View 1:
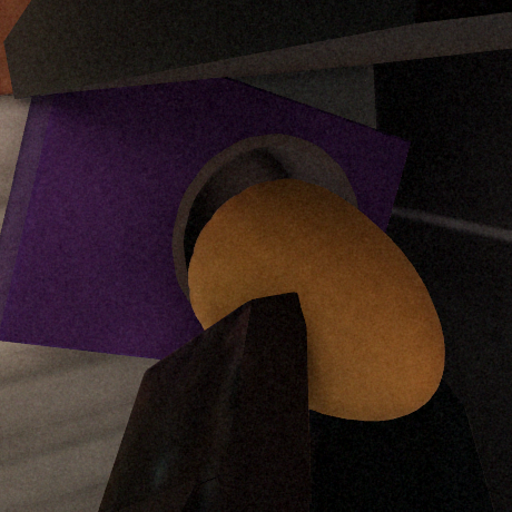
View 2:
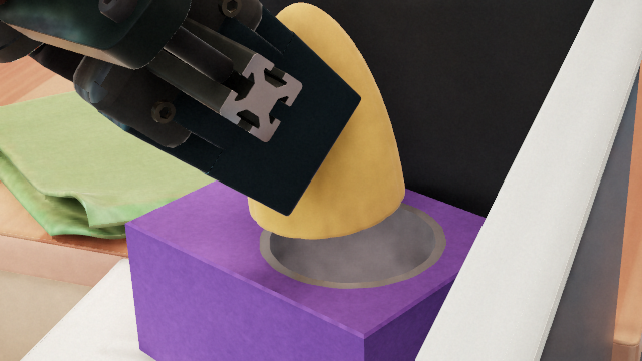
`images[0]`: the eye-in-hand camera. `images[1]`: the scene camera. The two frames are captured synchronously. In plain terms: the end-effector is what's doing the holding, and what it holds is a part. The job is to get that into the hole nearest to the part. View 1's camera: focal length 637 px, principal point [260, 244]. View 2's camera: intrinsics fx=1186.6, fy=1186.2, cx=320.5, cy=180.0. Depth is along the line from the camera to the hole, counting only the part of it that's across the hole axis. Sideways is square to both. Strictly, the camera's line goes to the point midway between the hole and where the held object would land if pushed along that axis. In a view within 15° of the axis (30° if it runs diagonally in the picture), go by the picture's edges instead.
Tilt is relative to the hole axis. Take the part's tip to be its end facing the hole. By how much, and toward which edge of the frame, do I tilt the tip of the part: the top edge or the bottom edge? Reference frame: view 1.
6° toward the bottom edge
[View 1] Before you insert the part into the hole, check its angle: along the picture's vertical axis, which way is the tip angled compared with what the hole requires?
Up
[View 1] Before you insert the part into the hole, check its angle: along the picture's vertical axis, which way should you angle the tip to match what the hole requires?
Down
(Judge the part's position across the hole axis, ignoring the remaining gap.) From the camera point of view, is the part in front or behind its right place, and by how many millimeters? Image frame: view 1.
In front, 2 mm
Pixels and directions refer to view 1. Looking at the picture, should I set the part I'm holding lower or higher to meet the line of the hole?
higher
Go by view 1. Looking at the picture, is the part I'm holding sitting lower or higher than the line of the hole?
lower
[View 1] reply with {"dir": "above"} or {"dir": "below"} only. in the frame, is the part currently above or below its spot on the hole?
{"dir": "below"}
